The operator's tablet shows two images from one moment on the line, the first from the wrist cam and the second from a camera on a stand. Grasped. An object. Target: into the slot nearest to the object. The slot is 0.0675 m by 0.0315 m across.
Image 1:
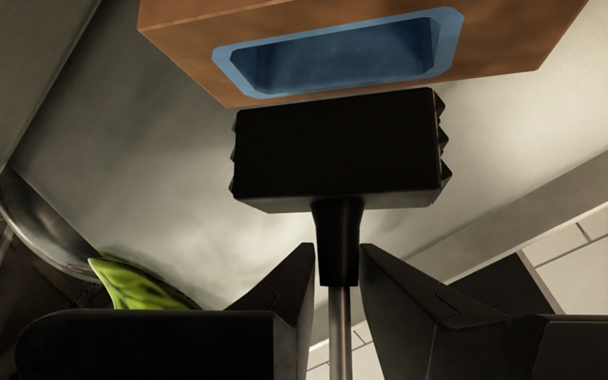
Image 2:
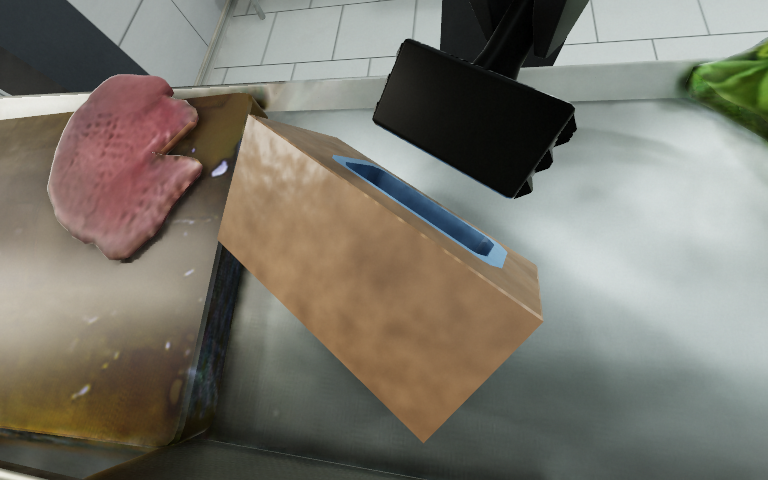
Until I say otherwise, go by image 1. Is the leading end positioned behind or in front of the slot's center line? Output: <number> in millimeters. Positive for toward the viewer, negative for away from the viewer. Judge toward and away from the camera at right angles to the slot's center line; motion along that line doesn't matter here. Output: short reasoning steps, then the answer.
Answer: Image 1: leading end at (335, 117), slot at (332, 63)
Image 2: leading end at (445, 160), slot at (419, 203)
Let g be the gap along the axis, d the offset away from image 1's camera, and s the offset to the right in image 1
s ≈ 0.6 mm
In image 1 it looks 17.3 mm out along the axis: 0.84 g + 0.54 d = 17.3
In image 2 it looks 0.3 mm across the axis (right is positive): 0.45 d - 0.89 s = 0.3
Solving: g = 19.4 mm, d = 1.9 mm
Answer: -1.9
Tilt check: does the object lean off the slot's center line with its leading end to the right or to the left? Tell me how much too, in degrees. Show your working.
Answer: Leading end at (335, 117)
50 mm back along its center line: (338, 268)
If it were straight, that would be at (336, 268)
The difference has a component of 1.7 px to the right
At about 3.27 px/mm, that's 1.7 / 3.27 = 0.5 mm
Its tail end leans asin(0.5 / 50) = 1° that way, so its leading end points to the left
Answer: left, 1°
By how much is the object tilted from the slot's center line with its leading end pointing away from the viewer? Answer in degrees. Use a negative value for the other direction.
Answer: 1
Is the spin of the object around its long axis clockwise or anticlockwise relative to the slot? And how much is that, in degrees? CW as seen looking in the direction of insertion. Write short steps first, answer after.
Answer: Across its leading end, its midline runs from (251, 126) to (430, 107)
Matched to the slot, that would run from (251, 127) to (431, 106)
So it's rolled about 1° clockwise
Answer: clockwise, 1°
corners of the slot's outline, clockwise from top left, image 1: (222, 51), (443, 13), (432, 73), (260, 96)
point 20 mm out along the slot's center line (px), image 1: (333, 117)
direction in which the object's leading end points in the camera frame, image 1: [0.00, -0.97, 0.22]
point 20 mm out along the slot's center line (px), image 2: (445, 159)
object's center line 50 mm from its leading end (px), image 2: (525, 15)
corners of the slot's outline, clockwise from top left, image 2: (339, 160), (377, 166), (495, 243), (485, 259)
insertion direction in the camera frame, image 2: [-0.45, 0.80, 0.39]
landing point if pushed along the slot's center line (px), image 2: (420, 202)
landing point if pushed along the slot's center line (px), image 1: (334, 66)
